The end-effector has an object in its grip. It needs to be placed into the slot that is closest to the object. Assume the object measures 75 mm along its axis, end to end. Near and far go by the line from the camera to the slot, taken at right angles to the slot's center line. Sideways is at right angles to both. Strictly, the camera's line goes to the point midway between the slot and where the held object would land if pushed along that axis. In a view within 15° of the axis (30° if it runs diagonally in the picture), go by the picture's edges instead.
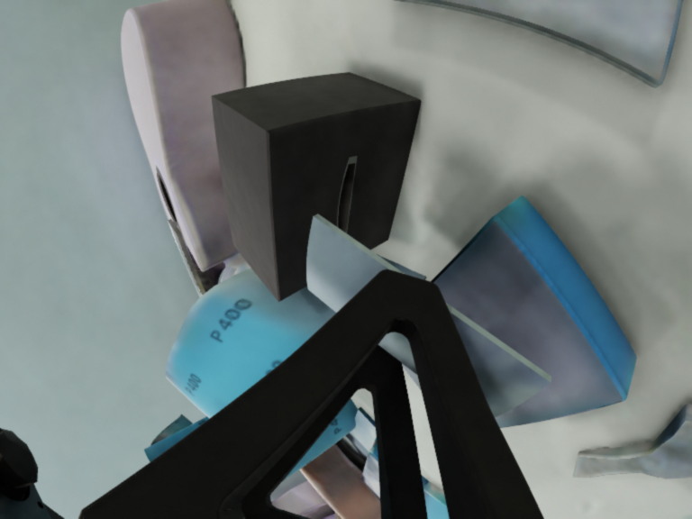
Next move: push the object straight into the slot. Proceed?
No. Swing the object's rear end 6° toward the bottom of the picture and 8° nearer to the camera, pivoting on its leading end. Shift the object 21.2 mm toward the top of the picture and 16.7 mm further from the camera. Then push it straight in.
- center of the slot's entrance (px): (344, 205)
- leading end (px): (310, 257)
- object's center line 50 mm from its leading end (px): (443, 355)
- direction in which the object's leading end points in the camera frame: [-0.76, -0.55, 0.35]
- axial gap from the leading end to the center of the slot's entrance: 14.9 mm
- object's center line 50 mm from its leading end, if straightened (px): (429, 372)
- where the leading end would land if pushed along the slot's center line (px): (284, 231)
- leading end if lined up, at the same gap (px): (371, 226)
